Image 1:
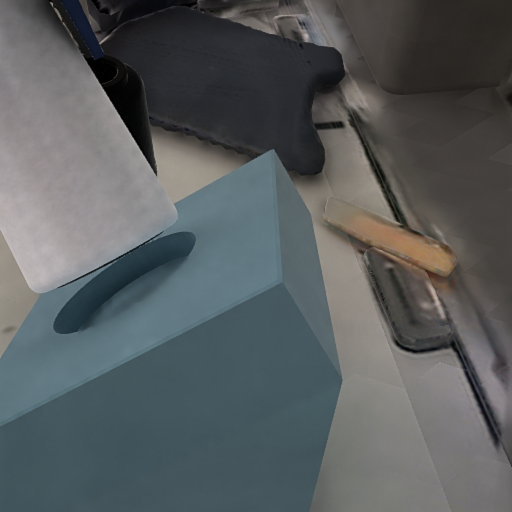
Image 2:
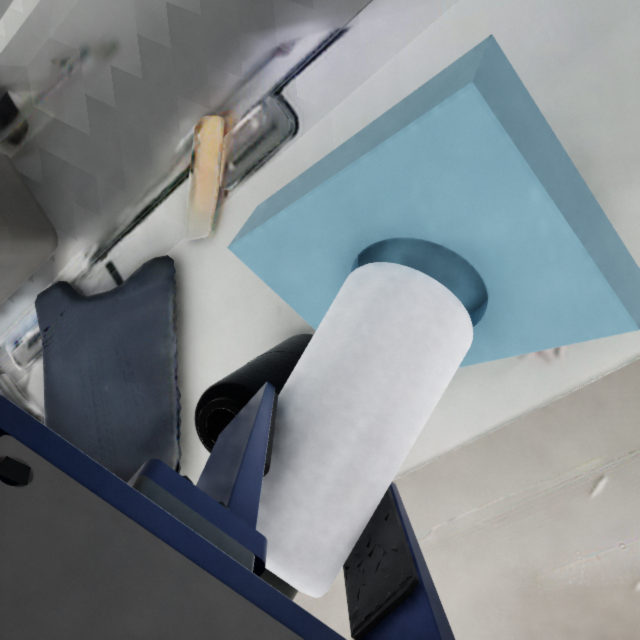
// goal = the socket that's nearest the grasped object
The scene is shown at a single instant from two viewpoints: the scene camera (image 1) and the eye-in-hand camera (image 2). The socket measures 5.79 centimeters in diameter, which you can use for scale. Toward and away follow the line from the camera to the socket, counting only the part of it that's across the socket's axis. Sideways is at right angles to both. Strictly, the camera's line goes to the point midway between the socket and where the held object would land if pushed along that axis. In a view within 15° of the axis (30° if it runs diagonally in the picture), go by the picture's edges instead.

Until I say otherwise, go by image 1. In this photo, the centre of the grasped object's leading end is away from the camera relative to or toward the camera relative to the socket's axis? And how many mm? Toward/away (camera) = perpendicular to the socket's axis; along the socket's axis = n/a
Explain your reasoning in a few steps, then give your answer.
Image 1: leading end at (110,258), socket at (124,279)
Image 2: leading end at (410,307), socket at (415,292)
Let g be the gap along the axis, d the offset away from image 1's camera, and s the offset to the right in image 1
s ≈ 0.2 mm
In image 1 it looks 8.6 mm out along the axis: 0.96 g + 0.26 d = 8.6
In image 2 it looks 6.4 mm out along the axis: 0.74 g + 0.64 d - 0.2 s = 6.4
Solving: g = 9.1 mm, d = -0.4 mm
So: toward, 0.4 mm

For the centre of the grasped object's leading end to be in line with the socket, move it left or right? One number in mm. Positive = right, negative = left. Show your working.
Leading end at (110,258), socket at (124,279)
Gap along the axis ≈ 9.1 mm
Pushed straight in, it lands at (125,279)
Its miss has a component of 0.6 px right
Scale that way ≈ 2.92 px/mm
Offset = 0.6 / 2.92 = 0.2 mm
So: -0.2

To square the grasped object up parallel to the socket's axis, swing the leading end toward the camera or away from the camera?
away

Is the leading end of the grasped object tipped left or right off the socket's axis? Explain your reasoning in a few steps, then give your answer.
Leading end at (110,258)
50 mm back along its center line: (37,127)
If it were straight, that would be at (23,133)
The difference has a component of 16.0 px right
At about 3.1 px/mm, that's 16.0 / 3.1 = 5.2 mm
Its rear end leans asin(5.2 / 50) = 6° that way, so its leading end points left
So: left
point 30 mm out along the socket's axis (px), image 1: (74,208)
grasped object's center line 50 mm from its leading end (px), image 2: (351,407)
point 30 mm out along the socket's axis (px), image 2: (396,346)
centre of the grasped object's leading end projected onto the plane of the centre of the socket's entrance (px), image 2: (415,291)
